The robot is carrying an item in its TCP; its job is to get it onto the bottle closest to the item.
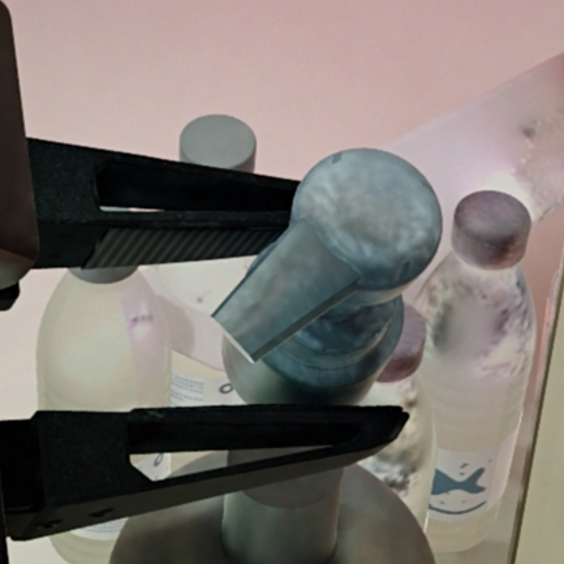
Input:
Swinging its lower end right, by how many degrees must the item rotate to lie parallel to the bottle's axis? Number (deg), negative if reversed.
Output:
7

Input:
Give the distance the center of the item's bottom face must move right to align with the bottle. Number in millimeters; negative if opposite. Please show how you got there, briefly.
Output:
Lower end at [299, 352], bottle at [285, 460]
Gap along the axis ≈ 38.6 mm
Pushed straight on, it lands at [288, 474]
Its miss has a component of 3.7 px right
Scale that way ≈ 4.99 px/mm
Offset = 3.7 / 4.99 = 0.7 mm
=> -0.7

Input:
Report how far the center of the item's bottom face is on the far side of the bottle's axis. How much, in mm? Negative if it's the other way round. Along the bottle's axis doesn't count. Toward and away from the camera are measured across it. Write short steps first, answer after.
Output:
Lower end at [299, 352], bottle at [285, 460]
Gap along the axis ≈ 38.6 mm
Pushed straight on, it lands at [288, 474]
Its miss has a component of 13.9 px closer to the camera
Scale that way ≈ 4.02 px/mm
Offset = 13.9 / 4.02 = 3.5 mm
=> -3.5

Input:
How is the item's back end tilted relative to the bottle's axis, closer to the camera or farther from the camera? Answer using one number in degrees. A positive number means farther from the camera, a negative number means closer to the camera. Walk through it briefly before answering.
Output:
If it were straight, the item would be seen about 40° from end-on
It's seen about 20° from end-on
Its back end leans 40 - 20 = 20° closer to the camera, so its lower end points farther from the camera
=> -20
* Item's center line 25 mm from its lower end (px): [322, 308]
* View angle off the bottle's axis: 37 degrees
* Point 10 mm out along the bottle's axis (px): [288, 430]
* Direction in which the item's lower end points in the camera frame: [-0.20, 0.33, 0.92]
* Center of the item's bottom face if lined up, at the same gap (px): [297, 338]
